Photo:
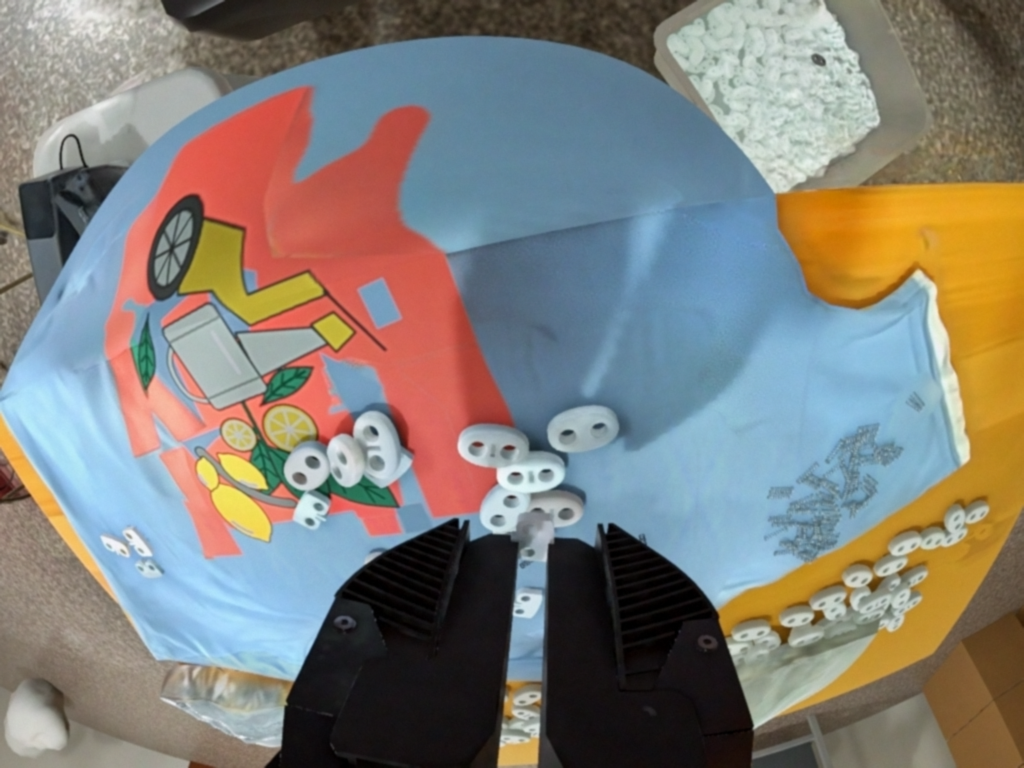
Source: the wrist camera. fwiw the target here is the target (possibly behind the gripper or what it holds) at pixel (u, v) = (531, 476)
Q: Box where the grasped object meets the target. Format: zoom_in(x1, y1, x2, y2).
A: zoom_in(470, 430, 620, 580)
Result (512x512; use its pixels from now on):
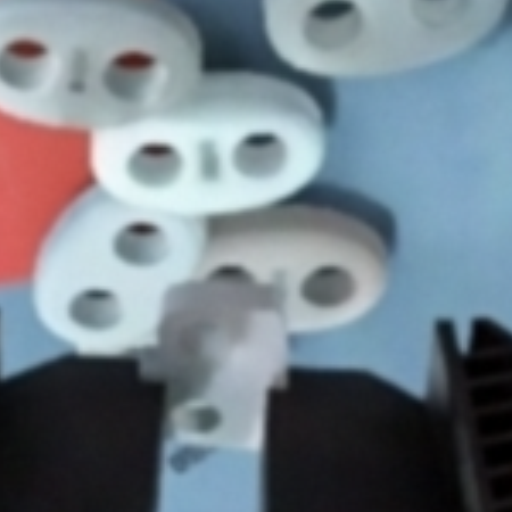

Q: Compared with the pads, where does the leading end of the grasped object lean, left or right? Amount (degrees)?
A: 0 degrees

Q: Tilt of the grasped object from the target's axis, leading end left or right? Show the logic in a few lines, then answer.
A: Leading end at [214, 352]
10 mm back along its center line: [209, 442]
If it were straight, that would be at [218, 440]
The difference has a component of 9.6 px left
At about 12.36 px/mm, that's 9.6 / 12.36 = 0.8 mm
Its back end leans asin(0.8 / 10) = 5° that way, so its leading end points right
Answer: Right

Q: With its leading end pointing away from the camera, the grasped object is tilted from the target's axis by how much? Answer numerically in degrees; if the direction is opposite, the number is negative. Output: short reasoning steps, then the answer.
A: If it were straight, the grasped object would be seen about 46° from end-on
It's seen about 48° from end-on
Its back end leans 48 - 46 = 2° away from the camera, so its leading end points toward the camera
Answer: -2

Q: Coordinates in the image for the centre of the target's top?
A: [208, 160]

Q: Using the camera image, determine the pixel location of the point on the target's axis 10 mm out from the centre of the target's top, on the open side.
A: [212, 229]

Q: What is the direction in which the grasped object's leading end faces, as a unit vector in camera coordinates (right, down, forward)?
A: [0.07, -0.52, 0.85]

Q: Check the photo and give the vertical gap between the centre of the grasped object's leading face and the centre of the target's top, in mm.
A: 25.6

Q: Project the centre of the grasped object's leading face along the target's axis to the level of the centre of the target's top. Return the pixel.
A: [205, 162]
